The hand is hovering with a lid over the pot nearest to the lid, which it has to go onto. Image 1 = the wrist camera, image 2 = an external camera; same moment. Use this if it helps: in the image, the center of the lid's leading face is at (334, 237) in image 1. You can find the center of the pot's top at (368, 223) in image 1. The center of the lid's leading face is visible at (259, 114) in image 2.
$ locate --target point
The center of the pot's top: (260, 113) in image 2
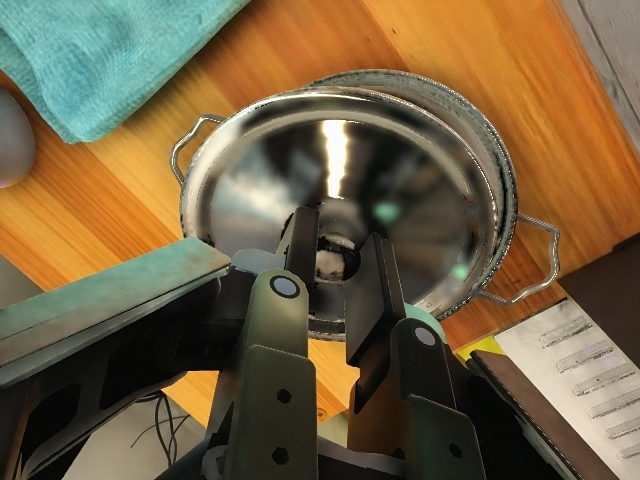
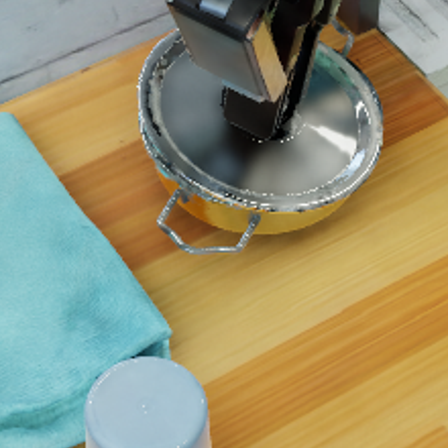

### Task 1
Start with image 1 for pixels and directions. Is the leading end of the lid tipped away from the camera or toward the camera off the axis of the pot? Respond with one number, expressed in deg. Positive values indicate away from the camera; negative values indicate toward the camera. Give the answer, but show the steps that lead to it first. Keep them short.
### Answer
Leading end at (334, 237)
10 mm back along its center line: (332, 257)
If it were straight, that would be at (332, 251)
The difference has a component of 6.6 px away from the camera
At about 2.91 px/mm, that's 6.6 / 2.91 = 2.3 mm
Its tail end leans asin(2.3 / 10) = 13° that way, so its leading end points toward the camera
So: -13
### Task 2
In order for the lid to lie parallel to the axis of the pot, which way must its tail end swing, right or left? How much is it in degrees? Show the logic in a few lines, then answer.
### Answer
Leading end at (334, 237)
10 mm back along its center line: (332, 257)
If it were straight, that would be at (332, 251)
The difference has a component of 0.6 px left
At about 3.28 px/mm, that's 0.6 / 3.28 = 0.2 mm
Its tail end leans asin(0.2 / 10) = 1° that way, so its leading end points right
So: Right, 1°
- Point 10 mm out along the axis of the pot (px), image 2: (261, 96)
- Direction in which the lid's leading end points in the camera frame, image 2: [-0.21, 0.56, 0.80]
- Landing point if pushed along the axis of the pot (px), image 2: (258, 133)
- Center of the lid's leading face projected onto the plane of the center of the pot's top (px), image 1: (336, 223)
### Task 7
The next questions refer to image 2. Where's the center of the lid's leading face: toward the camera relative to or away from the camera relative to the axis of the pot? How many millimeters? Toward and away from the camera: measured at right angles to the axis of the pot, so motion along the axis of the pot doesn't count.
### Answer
Toward, 11.2 mm
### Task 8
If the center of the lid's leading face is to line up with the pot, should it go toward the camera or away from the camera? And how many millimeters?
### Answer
Away, 11.2 mm
